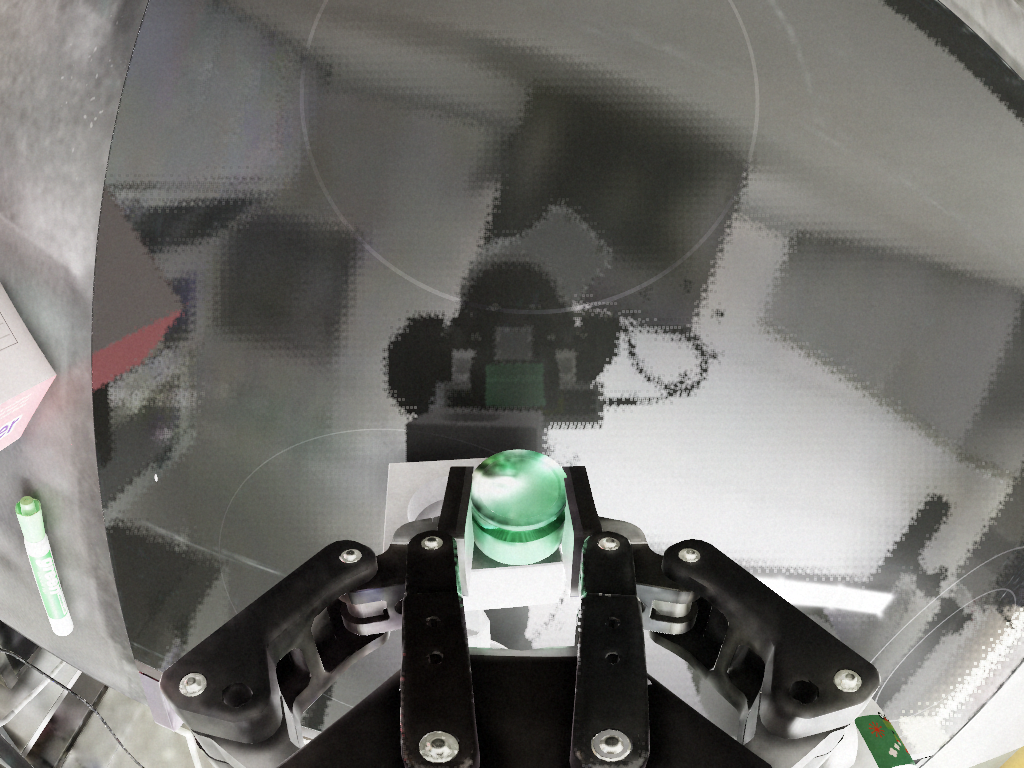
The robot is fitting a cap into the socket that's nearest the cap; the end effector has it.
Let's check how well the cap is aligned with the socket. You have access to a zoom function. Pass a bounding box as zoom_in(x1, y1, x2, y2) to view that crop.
zoom_in(290, 240, 720, 670)
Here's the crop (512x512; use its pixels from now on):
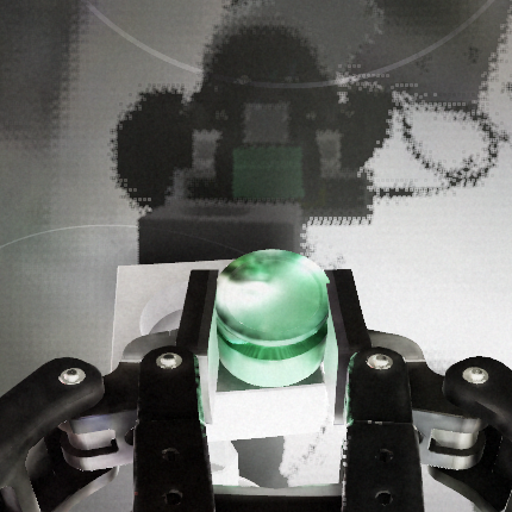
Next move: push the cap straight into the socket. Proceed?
No. Tilt the cap's back end 3° away from the camera, pivoting on its leading end. Move the cap 20.9 mm left and 11.5 mm away from the camera. Then guide it straight in.
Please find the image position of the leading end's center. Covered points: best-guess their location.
(271, 339)
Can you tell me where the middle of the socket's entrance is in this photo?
(195, 320)
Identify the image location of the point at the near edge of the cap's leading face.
(276, 387)
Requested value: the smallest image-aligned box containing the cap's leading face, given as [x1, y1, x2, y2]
[214, 295, 328, 387]
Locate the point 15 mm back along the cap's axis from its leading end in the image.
(271, 304)
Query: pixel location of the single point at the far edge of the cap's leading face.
(267, 295)
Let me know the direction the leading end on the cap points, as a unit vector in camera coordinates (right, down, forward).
[0.01, 0.77, 0.63]
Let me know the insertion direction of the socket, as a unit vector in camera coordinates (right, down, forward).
[-0.01, 0.81, 0.59]
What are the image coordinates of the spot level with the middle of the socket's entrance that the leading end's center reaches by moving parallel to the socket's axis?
(271, 349)
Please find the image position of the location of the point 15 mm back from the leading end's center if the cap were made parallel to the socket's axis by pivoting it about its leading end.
(272, 302)
